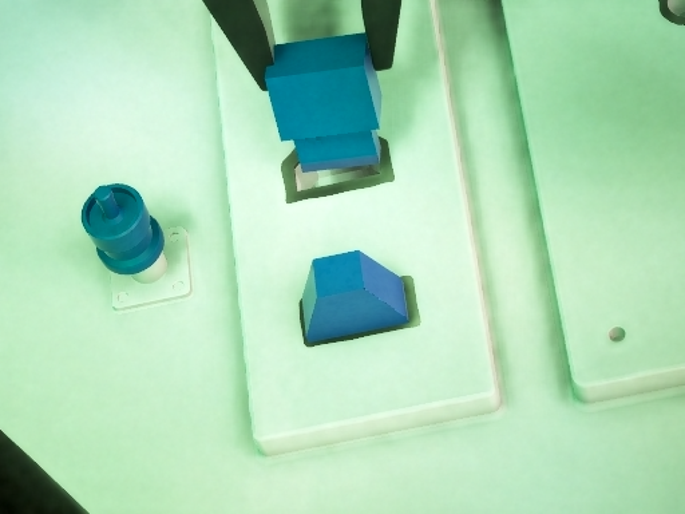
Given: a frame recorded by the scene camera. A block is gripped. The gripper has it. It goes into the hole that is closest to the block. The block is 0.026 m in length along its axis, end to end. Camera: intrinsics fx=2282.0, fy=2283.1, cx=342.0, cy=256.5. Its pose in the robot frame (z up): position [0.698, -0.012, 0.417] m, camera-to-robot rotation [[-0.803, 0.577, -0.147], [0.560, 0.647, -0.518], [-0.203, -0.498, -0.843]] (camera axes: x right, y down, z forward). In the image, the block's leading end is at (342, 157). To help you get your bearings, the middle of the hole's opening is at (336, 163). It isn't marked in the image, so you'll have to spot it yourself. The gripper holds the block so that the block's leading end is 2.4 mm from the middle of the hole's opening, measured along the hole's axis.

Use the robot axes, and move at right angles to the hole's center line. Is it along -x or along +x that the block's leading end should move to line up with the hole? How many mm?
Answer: +x, 1.3 mm
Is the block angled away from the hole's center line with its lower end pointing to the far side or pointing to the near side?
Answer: near side
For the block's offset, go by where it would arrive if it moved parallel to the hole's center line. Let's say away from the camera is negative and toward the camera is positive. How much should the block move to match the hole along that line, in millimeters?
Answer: -0.7 mm
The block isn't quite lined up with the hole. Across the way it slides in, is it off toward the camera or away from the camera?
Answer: toward
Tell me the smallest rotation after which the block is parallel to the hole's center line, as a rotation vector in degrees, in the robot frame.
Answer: [-17, 11, 0]
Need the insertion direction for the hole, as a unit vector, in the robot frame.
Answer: [0.00, 0.00, -1.00]
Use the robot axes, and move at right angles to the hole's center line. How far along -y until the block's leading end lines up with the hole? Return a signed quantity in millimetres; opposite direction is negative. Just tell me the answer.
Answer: 1.1
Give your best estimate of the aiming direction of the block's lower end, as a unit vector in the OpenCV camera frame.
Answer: [0.20, 0.77, 0.61]
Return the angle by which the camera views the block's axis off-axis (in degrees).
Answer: 55 degrees
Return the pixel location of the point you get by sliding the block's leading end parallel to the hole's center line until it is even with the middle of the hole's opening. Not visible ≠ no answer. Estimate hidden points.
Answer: (344, 163)
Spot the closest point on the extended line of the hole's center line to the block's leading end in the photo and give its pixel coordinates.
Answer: (333, 157)
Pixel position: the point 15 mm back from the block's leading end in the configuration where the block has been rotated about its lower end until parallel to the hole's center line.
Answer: (327, 118)
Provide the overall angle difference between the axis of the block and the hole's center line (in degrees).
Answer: 21 degrees
